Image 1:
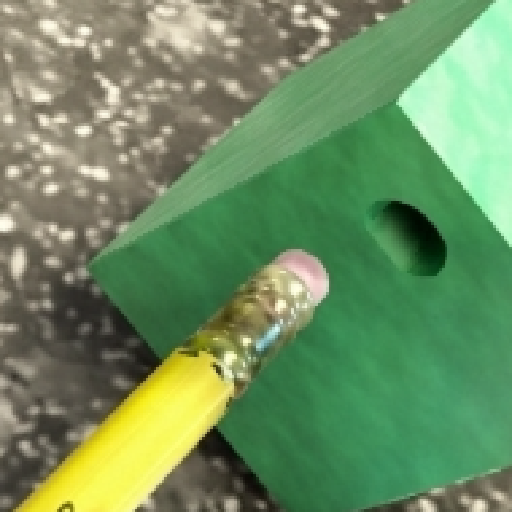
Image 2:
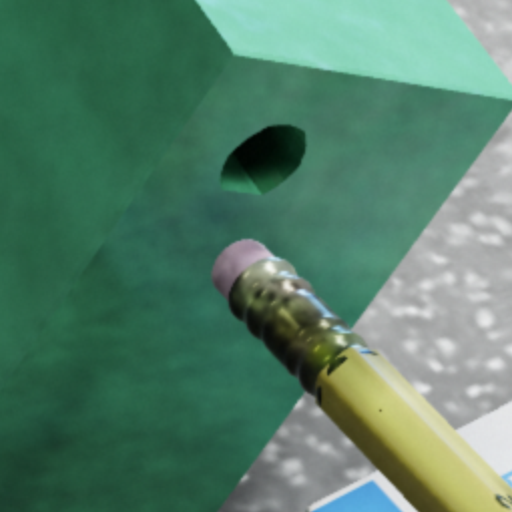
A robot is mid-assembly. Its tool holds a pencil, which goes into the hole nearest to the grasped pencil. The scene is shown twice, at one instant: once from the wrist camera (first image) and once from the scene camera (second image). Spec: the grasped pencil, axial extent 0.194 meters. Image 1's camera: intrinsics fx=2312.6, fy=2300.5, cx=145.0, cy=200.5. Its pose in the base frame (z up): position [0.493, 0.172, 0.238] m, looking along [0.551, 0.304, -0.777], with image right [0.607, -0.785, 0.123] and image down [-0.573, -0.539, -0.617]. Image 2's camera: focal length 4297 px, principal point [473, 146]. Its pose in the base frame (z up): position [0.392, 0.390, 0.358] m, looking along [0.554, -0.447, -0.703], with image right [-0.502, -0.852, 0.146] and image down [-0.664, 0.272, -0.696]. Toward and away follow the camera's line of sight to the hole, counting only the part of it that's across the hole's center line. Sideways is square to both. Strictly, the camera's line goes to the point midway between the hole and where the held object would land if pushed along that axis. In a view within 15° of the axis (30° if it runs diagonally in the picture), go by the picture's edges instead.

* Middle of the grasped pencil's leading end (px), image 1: [304, 272]
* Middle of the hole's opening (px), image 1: [405, 238]
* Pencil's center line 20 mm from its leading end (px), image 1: [201, 380]
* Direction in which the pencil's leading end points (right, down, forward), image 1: [0.54, -0.49, 0.68]
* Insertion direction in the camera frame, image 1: [0.61, -0.57, 0.55]
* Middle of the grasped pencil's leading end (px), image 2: [235, 262]
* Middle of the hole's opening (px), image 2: [263, 162]
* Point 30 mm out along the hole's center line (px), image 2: [415, 374]
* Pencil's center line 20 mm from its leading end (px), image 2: [346, 379]
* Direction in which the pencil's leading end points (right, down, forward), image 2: [-0.56, -0.53, 0.64]
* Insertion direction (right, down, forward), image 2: [-0.50, -0.66, 0.55]
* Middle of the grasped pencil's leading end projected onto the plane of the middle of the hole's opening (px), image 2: [200, 212]
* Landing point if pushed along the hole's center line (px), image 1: [344, 231]
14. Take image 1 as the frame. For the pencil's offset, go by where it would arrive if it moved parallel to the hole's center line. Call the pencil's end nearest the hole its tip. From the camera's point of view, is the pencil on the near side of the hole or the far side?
The far side.
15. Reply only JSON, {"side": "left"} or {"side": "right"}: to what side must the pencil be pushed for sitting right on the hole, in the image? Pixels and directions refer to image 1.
{"side": "right"}
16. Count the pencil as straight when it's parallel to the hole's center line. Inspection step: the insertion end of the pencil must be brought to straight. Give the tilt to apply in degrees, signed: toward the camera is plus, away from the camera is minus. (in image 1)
10°
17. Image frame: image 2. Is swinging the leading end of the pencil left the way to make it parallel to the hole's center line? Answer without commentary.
No
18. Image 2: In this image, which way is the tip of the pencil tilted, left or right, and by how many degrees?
Left, 7 degrees
